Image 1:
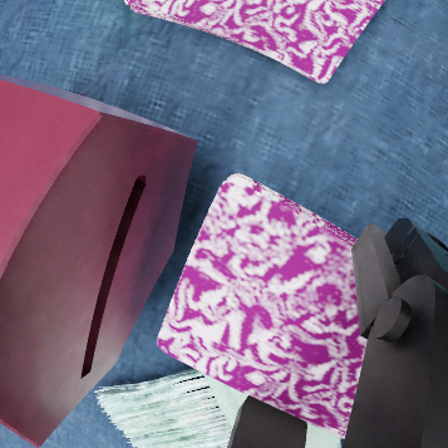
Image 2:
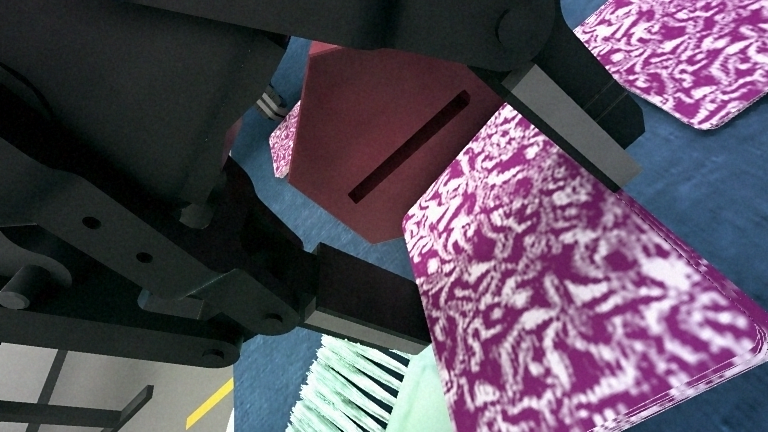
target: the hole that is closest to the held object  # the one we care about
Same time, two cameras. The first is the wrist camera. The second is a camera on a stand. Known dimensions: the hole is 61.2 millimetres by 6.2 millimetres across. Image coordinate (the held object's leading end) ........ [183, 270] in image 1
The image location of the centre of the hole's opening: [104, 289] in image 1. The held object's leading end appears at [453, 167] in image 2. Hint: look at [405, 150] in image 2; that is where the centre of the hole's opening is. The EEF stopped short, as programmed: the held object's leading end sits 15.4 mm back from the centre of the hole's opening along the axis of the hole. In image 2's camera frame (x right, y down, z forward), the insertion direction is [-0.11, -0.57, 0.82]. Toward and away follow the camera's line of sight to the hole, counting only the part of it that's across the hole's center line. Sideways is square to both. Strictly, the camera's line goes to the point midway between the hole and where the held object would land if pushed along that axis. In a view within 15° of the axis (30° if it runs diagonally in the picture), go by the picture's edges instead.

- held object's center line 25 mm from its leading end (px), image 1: [266, 314]
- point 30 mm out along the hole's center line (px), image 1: [205, 344]
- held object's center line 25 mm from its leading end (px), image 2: [476, 209]
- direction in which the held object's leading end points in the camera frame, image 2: [-0.12, -0.60, 0.79]
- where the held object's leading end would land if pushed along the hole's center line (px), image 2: [443, 149]
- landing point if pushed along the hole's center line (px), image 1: [135, 244]

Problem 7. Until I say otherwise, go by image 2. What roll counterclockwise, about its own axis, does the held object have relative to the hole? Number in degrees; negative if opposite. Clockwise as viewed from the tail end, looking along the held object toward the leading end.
12

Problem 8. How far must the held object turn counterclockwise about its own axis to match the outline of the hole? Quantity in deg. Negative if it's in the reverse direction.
-12

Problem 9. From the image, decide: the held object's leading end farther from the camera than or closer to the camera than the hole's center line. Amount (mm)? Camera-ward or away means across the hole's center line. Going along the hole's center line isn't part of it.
6.8 mm farther

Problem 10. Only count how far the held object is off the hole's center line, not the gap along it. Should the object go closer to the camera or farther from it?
Closer

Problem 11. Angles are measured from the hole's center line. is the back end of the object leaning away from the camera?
yes

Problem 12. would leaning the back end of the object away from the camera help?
no
